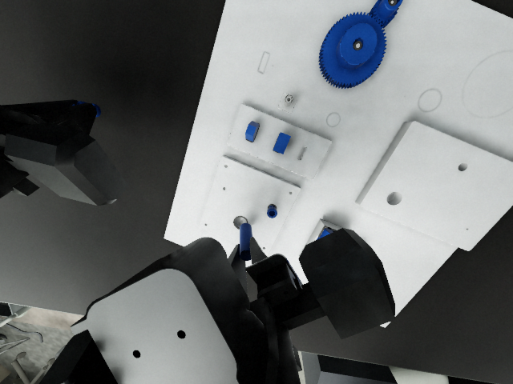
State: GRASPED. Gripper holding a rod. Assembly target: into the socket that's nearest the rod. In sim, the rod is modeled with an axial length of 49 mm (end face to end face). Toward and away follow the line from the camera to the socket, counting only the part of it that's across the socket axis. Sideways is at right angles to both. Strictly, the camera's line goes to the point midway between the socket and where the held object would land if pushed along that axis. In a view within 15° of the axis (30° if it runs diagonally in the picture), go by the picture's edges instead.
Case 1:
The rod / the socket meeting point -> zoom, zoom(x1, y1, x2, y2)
zoom(200, 170, 300, 270)
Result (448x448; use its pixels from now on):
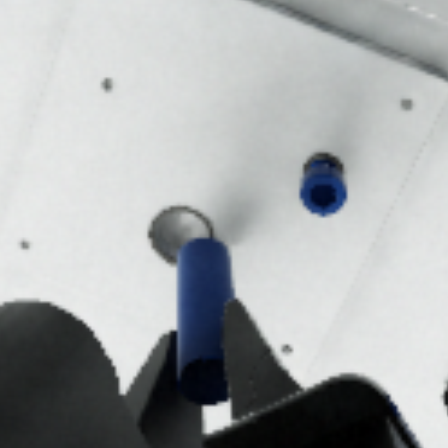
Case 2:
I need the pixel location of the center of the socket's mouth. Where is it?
(181, 236)
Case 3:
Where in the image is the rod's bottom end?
(203, 258)
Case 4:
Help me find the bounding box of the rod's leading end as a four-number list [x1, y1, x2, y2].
[176, 236, 230, 279]
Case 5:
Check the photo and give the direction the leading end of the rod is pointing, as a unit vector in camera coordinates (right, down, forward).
[-0.10, -0.41, 0.91]
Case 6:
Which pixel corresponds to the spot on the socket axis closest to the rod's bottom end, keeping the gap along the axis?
(175, 250)
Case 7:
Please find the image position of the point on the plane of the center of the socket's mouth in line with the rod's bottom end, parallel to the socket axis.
(208, 243)
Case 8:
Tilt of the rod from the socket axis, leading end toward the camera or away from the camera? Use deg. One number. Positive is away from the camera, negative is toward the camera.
-5
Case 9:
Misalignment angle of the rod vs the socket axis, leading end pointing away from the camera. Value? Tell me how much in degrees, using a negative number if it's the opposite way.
-5
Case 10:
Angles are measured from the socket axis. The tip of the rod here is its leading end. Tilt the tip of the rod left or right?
Right
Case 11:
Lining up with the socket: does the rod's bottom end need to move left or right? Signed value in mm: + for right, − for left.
-8.6
